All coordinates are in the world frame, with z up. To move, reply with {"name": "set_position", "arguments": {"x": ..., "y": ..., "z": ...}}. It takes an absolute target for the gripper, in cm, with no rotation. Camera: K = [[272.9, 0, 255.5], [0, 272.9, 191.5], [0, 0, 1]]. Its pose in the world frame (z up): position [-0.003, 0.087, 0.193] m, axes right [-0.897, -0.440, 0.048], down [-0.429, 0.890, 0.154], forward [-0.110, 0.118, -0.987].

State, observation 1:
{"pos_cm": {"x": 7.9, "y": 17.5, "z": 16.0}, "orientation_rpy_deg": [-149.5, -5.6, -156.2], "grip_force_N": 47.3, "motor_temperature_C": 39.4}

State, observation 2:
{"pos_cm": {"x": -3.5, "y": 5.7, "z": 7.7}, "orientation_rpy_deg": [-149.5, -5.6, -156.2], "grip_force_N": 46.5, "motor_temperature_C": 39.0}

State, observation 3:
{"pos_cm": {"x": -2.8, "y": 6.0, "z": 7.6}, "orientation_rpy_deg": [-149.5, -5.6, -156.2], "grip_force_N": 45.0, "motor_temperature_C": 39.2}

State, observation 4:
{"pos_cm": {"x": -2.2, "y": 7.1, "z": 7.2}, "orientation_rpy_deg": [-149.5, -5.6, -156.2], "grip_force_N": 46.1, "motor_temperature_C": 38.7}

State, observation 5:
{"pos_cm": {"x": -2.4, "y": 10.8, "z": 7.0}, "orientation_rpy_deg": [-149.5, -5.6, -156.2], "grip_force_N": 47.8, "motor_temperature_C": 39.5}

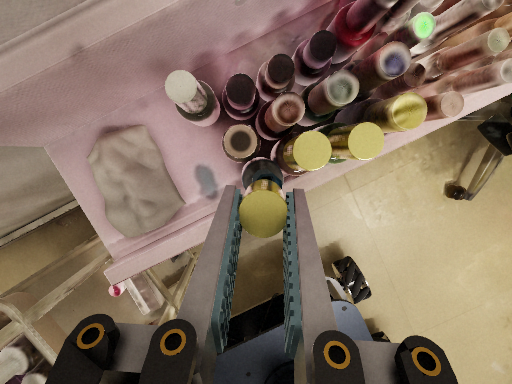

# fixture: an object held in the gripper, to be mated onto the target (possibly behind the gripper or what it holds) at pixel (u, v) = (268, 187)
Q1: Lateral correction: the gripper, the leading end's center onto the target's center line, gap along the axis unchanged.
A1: {"name": "set_position", "arguments": {"x": -2.4, "y": 10.2, "z": 7.0}}
